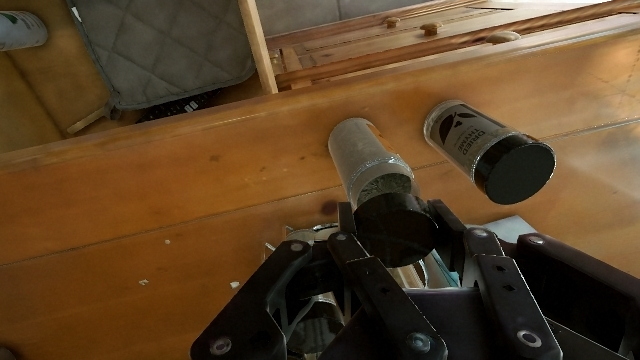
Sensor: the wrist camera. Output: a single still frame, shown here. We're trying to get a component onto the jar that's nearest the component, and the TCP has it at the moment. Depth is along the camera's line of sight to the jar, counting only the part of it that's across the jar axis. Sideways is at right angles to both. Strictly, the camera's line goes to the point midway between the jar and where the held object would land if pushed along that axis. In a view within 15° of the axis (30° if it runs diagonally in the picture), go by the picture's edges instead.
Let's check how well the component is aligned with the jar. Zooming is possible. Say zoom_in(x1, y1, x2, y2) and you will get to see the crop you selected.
zoom_in(280, 130, 440, 290)
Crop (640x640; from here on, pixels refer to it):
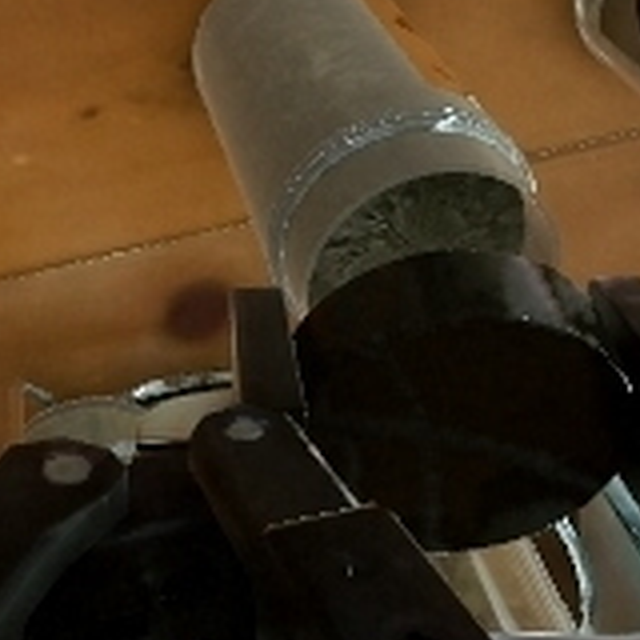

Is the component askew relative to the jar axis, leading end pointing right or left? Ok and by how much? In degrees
right, 10 degrees

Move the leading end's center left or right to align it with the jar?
right

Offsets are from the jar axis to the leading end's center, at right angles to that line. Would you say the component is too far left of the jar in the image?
Yes

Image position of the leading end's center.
(441, 375)

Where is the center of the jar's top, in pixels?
(431, 282)

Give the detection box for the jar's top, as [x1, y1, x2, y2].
[299, 164, 561, 387]

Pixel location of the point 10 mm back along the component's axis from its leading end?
(455, 431)

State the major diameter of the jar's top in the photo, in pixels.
274 px

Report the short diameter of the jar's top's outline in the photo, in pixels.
208 px

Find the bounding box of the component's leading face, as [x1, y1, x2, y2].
[278, 247, 609, 484]

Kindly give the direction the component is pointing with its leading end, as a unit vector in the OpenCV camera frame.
[0.01, -0.59, 0.81]

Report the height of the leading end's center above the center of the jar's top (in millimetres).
18.8 mm

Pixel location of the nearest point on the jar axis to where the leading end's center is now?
(478, 361)

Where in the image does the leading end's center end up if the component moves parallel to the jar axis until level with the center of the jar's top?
(398, 294)

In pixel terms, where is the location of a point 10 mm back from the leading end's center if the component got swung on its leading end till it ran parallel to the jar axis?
(468, 425)

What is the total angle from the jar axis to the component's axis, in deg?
10 degrees
